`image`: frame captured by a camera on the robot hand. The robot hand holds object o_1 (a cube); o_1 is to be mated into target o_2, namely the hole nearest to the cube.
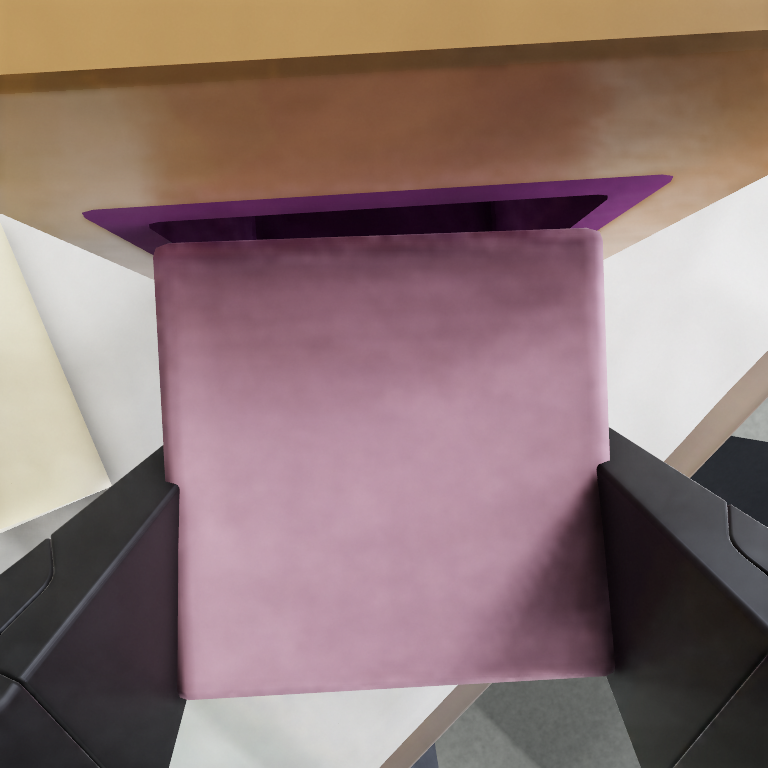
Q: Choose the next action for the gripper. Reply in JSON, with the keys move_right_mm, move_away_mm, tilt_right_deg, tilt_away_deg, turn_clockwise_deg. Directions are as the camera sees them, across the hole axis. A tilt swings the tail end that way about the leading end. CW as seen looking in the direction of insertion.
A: {"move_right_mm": 0.5, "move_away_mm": 0.7, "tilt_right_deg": 1, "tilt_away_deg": -1, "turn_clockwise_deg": -1}

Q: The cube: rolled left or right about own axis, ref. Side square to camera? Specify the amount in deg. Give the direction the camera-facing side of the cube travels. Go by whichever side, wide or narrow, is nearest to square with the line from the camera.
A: Right, 1°

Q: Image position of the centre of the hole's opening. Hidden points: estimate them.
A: (379, 263)

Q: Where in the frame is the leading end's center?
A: (377, 276)

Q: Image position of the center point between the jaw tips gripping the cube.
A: (381, 423)

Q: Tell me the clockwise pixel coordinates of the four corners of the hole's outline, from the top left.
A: (141, 223), (615, 193), (497, 284), (258, 299)

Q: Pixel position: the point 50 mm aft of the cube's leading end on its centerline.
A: (388, 529)

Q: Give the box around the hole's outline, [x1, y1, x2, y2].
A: [141, 193, 615, 299]

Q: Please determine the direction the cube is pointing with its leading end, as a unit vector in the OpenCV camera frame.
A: [-0.04, -1.00, -0.03]

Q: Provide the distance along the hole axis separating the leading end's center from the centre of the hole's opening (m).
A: 0.0027 m

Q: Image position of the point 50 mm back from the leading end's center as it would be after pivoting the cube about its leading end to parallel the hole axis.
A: (394, 530)

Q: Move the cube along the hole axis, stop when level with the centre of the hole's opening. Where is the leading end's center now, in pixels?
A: (376, 263)

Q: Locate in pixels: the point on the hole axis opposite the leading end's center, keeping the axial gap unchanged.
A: (379, 277)

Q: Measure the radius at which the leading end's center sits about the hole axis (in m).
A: 0.0008 m
